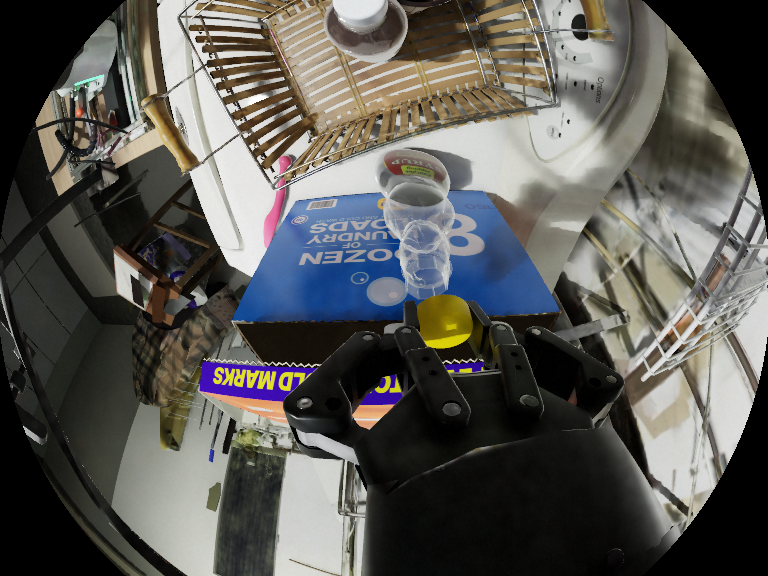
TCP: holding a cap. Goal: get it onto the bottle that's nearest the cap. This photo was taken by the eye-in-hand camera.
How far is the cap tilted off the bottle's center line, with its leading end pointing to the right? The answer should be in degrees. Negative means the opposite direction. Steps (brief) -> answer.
Leading end at [441, 313]
10 mm back along its center line: [443, 326]
If it were straight, that would be at [443, 326]
The difference has a component of 0.3 px to the right
At about 1.66 px/mm, that's 0.3 / 1.66 = 0.2 mm
Its back end leans asin(0.2 / 10) = 1° that way, so its leading end points to the left
Answer: -1
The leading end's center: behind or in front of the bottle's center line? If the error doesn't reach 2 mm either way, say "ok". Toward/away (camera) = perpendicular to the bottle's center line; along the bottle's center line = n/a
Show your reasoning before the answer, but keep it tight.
Leading end at [441, 313], bottle at [427, 284]
Gap along the axis ≈ 19.9 mm
Pushed straight on, it lands at [437, 291]
Its miss has a component of 8.6 px away from the viewer
Scale that way ≈ 1.07 px/mm
Offset = 8.6 / 1.07 = 8.0 mm
Answer: Behind
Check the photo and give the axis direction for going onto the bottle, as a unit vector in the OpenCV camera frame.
[0.02, -0.70, 0.72]
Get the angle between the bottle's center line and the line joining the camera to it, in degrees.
44°
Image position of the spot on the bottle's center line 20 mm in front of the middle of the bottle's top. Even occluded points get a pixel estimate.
[430, 307]
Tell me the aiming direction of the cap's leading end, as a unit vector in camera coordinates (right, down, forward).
[0.01, -0.68, 0.73]
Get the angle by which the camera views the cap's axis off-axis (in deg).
50°
